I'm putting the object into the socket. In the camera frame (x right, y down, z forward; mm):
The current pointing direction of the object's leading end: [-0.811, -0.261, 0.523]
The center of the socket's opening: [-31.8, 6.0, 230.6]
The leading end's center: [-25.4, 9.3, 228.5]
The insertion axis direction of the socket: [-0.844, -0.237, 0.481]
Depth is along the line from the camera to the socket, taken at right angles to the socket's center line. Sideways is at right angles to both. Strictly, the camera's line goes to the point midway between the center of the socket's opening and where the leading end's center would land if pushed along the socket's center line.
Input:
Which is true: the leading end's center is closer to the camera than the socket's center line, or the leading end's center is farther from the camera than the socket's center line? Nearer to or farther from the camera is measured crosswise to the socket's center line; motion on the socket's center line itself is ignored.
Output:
farther
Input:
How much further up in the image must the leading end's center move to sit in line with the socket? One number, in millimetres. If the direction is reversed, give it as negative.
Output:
1
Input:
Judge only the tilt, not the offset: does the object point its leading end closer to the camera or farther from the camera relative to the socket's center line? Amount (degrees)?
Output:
3° farther
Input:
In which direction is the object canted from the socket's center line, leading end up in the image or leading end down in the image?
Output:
up
